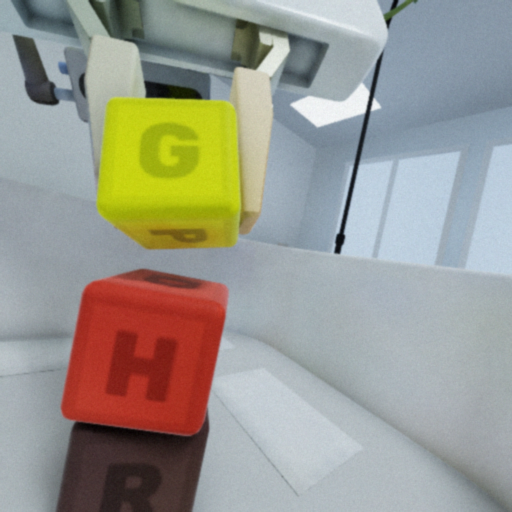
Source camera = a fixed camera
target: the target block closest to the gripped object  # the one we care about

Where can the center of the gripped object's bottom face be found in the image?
[182, 236]

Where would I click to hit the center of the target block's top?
[173, 282]

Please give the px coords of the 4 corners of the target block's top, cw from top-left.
[85, 279], [140, 266], [228, 283], [223, 305]

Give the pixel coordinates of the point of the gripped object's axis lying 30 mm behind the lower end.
[183, 149]

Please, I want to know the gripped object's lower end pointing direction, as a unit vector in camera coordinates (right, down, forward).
[0.06, 0.97, -0.22]

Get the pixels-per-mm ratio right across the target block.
3.5

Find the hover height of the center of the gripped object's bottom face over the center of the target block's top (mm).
13.9 mm

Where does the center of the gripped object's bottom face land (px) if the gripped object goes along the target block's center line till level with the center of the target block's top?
[173, 281]

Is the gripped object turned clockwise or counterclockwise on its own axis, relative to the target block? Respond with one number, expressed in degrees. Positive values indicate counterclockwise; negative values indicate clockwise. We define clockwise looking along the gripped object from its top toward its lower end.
0

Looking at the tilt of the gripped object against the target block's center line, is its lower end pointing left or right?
right

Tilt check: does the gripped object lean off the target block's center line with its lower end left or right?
right

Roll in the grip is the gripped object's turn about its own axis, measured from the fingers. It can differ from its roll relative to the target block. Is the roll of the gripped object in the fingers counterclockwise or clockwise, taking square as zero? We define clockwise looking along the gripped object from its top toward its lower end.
clockwise

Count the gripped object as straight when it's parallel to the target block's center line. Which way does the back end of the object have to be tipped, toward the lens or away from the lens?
Toward the lens

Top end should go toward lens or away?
toward
